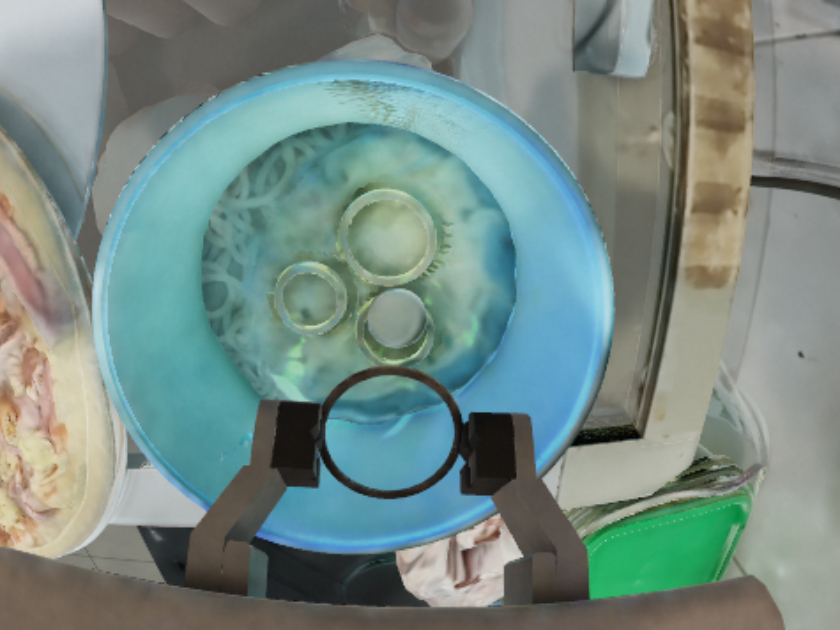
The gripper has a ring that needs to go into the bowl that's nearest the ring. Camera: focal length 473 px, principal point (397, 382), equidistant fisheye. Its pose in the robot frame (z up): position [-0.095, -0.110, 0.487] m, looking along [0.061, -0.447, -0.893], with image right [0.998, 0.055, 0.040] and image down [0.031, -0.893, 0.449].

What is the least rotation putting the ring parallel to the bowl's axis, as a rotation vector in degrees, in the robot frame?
[7, 0, 0]
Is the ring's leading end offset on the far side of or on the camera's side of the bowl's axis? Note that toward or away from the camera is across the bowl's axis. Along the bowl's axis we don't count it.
far side
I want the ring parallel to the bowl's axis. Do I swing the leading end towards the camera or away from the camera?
towards
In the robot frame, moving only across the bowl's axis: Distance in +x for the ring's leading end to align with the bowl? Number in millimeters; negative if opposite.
-13.0
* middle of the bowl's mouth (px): (345, 356)
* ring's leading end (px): (389, 434)
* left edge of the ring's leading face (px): (316, 431)
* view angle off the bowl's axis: 24°
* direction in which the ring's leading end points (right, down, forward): [-0.04, -0.34, 0.94]
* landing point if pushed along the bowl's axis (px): (388, 395)
